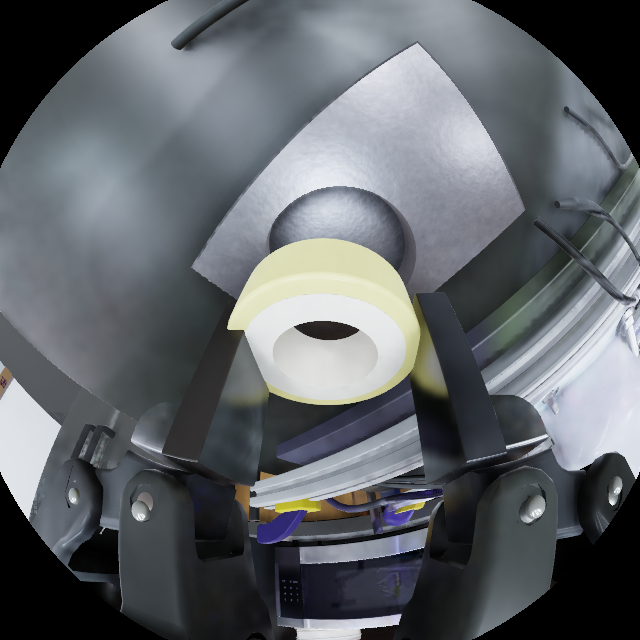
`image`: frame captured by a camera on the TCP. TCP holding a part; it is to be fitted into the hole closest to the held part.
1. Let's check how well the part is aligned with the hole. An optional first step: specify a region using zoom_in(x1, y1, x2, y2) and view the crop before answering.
zoom_in(170, 180, 450, 460)
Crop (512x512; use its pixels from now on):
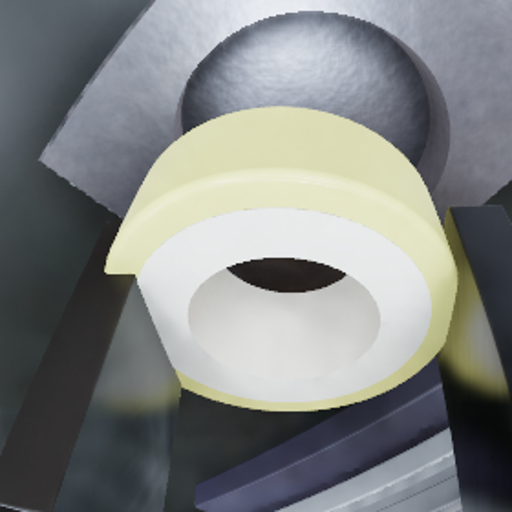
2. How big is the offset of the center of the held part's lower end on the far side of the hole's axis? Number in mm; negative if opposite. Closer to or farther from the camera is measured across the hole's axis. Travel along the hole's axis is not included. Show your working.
Leading end at [288, 239], hole at [318, 146]
Gap along the axis ≈ 12.8 mm
Pushed straight in, it lands at [281, 195]
Its miss has a component of 39.5 px to the far side
Scale that way ≈ 5.52 px/mm
Offset = 39.5 / 5.52 = 7.2 mm
Answer: 7.2
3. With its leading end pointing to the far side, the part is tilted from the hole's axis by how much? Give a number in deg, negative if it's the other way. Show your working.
Leading end at [288, 239]
10 mm back along its center line: [289, 287]
If it were straight, that would be at [295, 285]
The difference has a component of 1.5 px to the far side
At about 6.09 px/mm, that's 1.5 / 6.09 = 0.2 mm
Its back end leans asin(0.2 / 10) = 1° that way, so its leading end points to the near side
Answer: -1
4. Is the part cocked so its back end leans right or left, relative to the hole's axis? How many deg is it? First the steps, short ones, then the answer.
Leading end at [288, 239]
10 mm back along its center line: [289, 287]
If it were straight, that would be at [295, 285]
The difference has a component of 5.9 px left
At about 8.03 px/mm, that's 5.9 / 8.03 = 0.7 mm
Its back end leans asin(0.7 / 10) = 4° that way, so its leading end points right
Answer: 4° left
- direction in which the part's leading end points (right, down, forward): [0.01, -0.63, 0.77]
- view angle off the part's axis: 37°
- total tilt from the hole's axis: 4°
